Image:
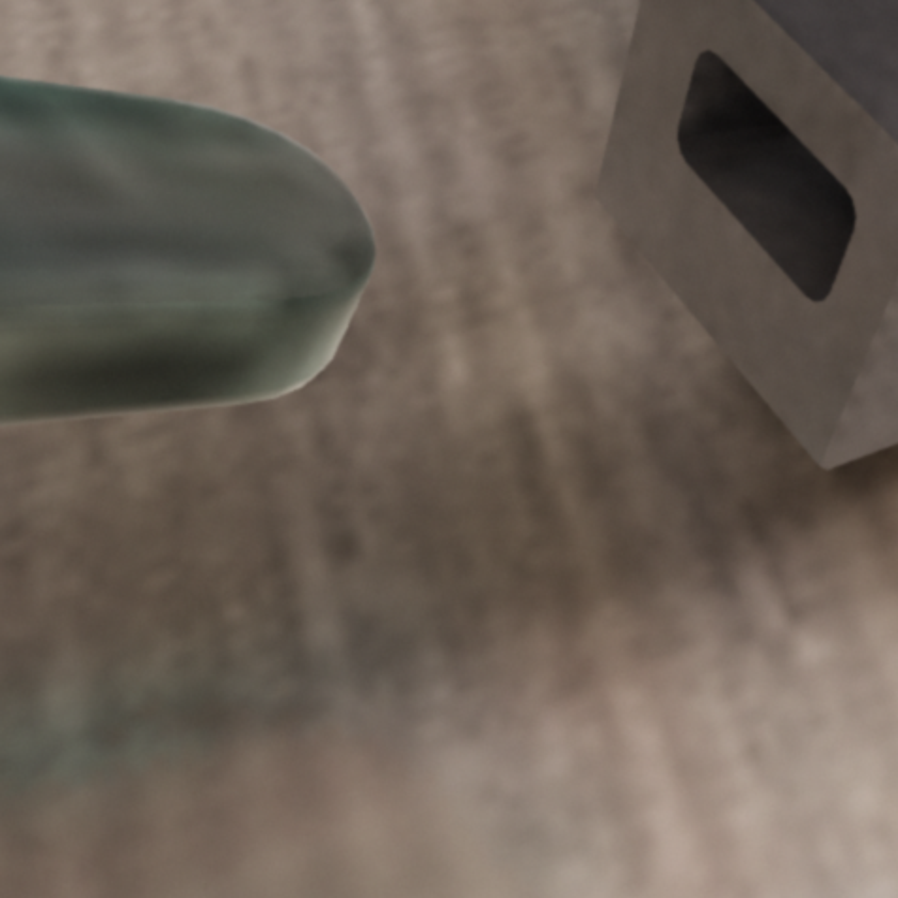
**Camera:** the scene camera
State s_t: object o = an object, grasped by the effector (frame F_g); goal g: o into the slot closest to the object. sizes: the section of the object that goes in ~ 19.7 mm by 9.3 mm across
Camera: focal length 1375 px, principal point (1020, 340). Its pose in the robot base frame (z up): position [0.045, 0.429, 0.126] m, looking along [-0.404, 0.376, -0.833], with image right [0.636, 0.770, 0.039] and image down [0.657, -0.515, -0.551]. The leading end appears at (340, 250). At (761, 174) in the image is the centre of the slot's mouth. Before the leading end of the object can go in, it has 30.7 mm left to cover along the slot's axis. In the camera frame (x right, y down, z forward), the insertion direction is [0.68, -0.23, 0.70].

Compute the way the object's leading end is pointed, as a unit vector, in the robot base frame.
[-0.01, 0.75, -0.66]

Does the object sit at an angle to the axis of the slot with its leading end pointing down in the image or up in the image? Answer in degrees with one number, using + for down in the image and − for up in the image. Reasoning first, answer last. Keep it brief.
Leading end at (340, 250)
10 mm back along its center line: (160, 244)
If it were straight, that would be at (152, 283)
The difference has a component of 36.4 px up in the image
At about 18.92 px/mm, that's 36.4 / 18.92 = 1.9 mm
Its back end leans asin(1.9 / 10) = 11° that way, so its leading end points down in the image
=> +11

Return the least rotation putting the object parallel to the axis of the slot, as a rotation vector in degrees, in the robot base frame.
[16, 0, 0]

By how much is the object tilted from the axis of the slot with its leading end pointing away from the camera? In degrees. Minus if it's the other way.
+11
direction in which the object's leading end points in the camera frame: [0.55, -0.03, 0.83]
